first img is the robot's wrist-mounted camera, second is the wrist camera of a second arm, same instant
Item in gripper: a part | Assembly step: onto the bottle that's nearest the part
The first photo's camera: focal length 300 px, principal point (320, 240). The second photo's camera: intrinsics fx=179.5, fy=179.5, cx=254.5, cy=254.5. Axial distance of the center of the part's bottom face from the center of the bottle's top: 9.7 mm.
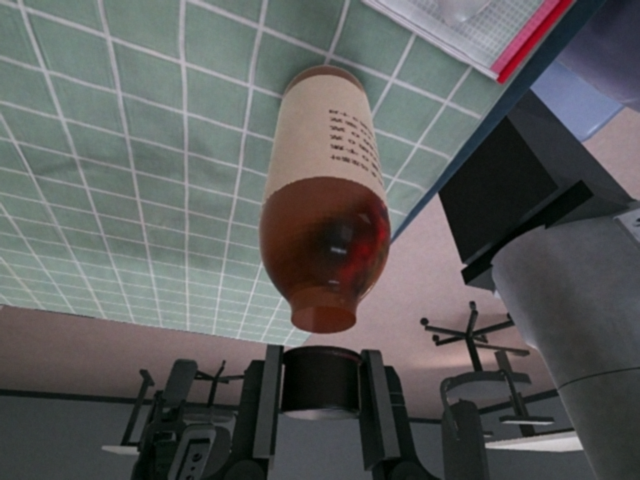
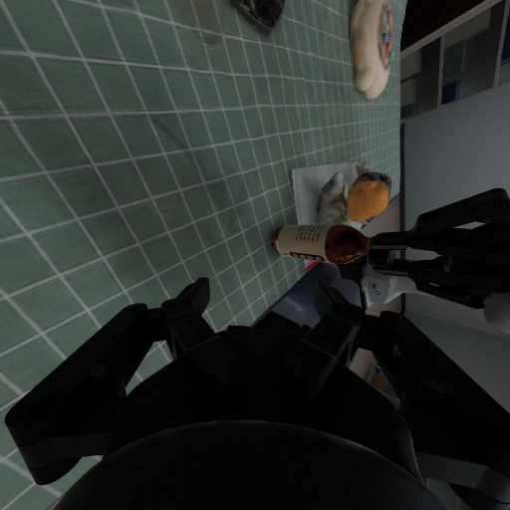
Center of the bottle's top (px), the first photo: (323, 321)
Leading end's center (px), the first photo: (321, 358)
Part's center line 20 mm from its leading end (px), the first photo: (320, 412)
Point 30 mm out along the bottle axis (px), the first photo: (323, 405)
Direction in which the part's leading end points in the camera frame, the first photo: [0.02, -0.80, 0.60]
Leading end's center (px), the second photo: (373, 254)
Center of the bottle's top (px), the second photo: (369, 246)
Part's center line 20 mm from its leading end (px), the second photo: (391, 255)
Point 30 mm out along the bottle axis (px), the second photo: (395, 247)
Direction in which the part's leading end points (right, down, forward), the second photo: [-0.60, -0.12, 0.79]
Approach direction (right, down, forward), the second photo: [-0.63, -0.11, 0.77]
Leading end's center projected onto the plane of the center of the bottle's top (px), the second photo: (365, 253)
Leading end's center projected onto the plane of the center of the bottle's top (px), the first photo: (322, 335)
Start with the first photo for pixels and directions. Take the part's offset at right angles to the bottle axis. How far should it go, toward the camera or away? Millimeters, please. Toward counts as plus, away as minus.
+15.0 mm
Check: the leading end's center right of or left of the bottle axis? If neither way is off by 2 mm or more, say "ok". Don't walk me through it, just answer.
ok
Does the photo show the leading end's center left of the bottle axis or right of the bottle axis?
Left
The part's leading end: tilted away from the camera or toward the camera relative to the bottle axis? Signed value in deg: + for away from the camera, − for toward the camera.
-2
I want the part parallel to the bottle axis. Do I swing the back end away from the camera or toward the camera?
Toward
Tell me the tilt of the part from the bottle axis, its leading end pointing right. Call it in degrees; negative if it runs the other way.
1
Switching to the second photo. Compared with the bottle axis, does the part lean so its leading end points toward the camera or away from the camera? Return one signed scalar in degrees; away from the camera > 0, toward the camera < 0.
2
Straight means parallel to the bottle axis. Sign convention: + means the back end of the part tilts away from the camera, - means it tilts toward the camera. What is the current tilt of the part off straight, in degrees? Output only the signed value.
-2
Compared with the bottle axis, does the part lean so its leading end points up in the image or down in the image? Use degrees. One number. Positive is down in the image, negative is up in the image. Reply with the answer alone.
-1
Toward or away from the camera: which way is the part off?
Toward the camera
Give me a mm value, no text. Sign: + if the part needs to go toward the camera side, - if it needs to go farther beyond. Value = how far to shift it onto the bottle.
-10.7
